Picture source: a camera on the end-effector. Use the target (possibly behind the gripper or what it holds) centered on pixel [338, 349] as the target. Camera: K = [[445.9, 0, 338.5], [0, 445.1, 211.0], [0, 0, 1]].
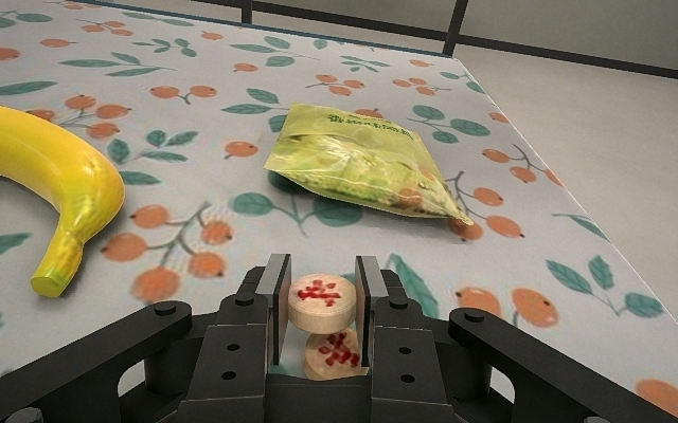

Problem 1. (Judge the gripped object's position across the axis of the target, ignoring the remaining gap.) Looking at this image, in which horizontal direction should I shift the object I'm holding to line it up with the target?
To the right.
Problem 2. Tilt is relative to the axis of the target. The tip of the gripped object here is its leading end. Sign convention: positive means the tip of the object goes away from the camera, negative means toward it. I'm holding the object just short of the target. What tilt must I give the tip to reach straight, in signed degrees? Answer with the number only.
10
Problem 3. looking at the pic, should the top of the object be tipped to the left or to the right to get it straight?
right
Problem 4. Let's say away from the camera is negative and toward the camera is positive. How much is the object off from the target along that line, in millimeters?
-2.1 mm
